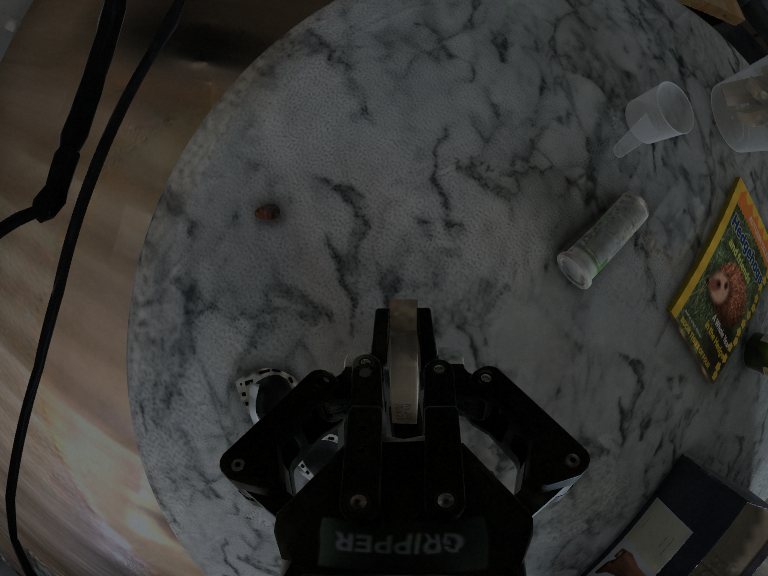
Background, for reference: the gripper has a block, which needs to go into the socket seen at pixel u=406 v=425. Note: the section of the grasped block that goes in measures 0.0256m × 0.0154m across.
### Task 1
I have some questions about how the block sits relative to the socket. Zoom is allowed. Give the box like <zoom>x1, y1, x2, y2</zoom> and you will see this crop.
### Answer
<zoom>290, 250, 490, 450</zoom>
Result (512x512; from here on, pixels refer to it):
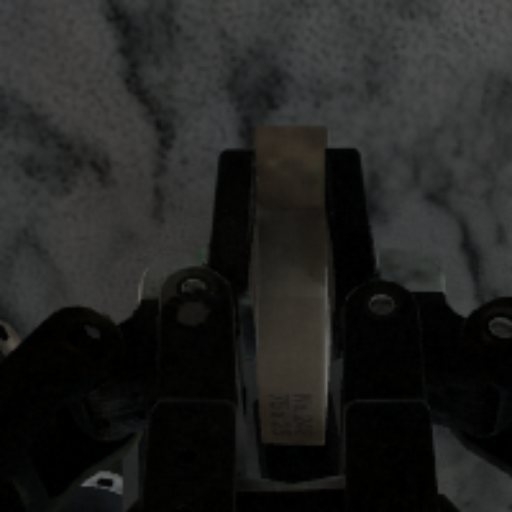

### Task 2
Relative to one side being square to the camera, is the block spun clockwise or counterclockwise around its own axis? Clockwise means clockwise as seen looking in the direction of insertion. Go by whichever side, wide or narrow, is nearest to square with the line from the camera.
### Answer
clockwise

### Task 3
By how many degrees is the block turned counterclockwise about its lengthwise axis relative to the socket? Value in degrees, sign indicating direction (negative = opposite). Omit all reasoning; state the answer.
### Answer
-10

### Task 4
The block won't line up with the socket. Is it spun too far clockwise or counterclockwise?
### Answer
It's spun 10° too far clockwise.

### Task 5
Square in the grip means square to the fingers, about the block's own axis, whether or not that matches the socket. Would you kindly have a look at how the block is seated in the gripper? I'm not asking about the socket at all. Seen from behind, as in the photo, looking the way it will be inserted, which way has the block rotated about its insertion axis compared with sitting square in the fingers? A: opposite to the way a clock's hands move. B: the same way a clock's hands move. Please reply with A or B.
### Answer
B

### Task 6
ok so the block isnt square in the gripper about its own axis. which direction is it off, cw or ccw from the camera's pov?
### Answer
cw

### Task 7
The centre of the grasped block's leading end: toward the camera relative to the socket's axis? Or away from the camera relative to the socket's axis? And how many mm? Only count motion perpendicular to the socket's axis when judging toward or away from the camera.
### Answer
away, 11 mm

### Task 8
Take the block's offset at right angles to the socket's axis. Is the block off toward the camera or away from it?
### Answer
away

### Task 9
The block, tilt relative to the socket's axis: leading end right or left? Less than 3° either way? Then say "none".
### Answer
none

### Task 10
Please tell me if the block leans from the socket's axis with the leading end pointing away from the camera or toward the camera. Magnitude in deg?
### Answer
toward, 1°
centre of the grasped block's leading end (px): (296, 404)
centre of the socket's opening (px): (299, 448)
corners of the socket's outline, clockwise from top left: (259, 408), (325, 400), (341, 490), (270, 499)
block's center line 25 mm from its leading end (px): (290, 339)
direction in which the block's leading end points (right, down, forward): [0.09, 0.82, 0.56]
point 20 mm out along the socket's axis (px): (295, 401)
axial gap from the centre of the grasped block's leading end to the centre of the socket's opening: 4 mm
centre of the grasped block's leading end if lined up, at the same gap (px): (298, 440)
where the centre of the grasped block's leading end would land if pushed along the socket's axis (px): (297, 412)
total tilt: 1°
